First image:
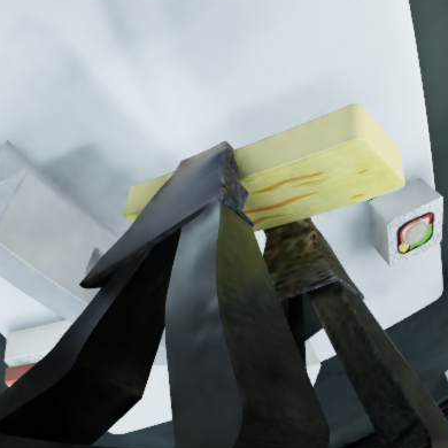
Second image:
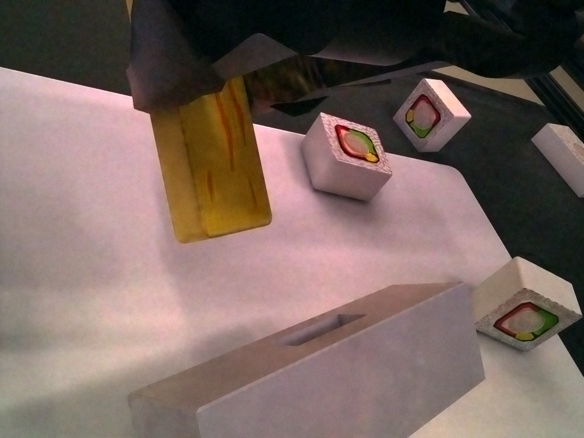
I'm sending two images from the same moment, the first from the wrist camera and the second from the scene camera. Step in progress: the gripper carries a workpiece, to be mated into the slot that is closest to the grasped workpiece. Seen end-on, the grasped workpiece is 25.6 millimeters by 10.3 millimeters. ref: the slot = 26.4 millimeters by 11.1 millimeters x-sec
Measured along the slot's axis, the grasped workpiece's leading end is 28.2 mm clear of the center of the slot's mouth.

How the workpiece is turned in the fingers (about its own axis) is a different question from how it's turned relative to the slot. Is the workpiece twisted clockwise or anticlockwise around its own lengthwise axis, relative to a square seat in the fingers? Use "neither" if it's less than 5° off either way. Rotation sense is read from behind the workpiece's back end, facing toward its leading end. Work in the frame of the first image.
anticlockwise
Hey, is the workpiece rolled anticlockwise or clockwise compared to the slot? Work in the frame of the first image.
anticlockwise
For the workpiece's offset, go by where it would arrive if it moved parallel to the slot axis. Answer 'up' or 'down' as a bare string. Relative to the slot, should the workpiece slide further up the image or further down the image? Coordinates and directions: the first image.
down
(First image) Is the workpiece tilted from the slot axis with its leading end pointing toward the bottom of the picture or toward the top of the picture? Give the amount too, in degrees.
0.4° down
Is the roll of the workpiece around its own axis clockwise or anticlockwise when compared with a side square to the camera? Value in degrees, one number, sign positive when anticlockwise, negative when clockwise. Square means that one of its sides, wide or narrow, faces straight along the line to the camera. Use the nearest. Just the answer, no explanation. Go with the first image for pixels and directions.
-35.6
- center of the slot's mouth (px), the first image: [117, 279]
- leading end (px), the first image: [154, 219]
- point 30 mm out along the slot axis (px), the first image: [178, 271]
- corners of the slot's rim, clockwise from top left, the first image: [95, 246], [148, 284], [139, 309], [83, 273]
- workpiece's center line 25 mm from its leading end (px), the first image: [215, 202]
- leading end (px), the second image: [227, 234]
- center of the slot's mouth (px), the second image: [319, 328]
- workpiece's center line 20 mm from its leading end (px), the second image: [211, 156]
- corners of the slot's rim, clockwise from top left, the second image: [266, 344], [337, 314], [368, 314], [297, 346]
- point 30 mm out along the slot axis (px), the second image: [296, 213]
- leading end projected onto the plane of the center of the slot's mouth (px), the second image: [250, 343]
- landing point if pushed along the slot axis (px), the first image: [100, 232]
